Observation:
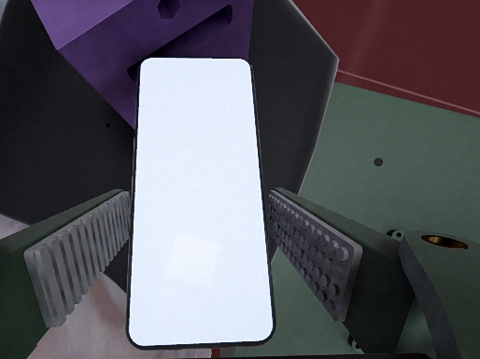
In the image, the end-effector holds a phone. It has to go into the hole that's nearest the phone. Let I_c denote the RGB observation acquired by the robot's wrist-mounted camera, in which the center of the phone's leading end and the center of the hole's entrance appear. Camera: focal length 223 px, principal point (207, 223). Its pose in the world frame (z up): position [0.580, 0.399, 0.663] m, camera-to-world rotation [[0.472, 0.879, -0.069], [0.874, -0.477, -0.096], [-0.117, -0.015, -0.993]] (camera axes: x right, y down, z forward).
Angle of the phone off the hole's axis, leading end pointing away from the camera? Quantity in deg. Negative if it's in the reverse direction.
17
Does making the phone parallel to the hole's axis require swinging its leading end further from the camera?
No
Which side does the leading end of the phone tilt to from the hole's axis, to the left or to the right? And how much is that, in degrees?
22° right
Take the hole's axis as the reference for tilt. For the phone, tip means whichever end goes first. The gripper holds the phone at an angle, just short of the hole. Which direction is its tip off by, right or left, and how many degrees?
Right, 22 degrees
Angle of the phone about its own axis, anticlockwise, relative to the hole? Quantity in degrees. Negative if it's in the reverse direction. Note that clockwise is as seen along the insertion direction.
-11
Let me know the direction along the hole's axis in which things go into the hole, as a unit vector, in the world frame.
[-1.00, 0.00, 0.00]
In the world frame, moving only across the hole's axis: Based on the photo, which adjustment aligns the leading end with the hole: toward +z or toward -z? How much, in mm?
1 mm -z
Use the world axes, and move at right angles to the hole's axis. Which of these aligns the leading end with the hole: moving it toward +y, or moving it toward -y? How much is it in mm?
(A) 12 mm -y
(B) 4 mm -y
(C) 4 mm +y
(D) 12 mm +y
B
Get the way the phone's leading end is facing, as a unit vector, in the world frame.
[-0.89, 0.42, -0.20]
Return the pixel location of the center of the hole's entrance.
(180, 45)
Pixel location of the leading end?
(195, 61)
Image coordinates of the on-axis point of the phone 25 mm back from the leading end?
(196, 94)
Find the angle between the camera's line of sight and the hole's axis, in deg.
50
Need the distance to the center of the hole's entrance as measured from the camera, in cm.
18.2 cm
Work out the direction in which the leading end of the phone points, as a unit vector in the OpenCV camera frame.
[-0.03, -0.97, 0.22]
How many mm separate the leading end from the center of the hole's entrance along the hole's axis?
15 mm
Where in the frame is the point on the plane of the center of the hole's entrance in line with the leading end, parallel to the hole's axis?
(184, 41)
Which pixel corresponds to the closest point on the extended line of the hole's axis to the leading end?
(190, 65)
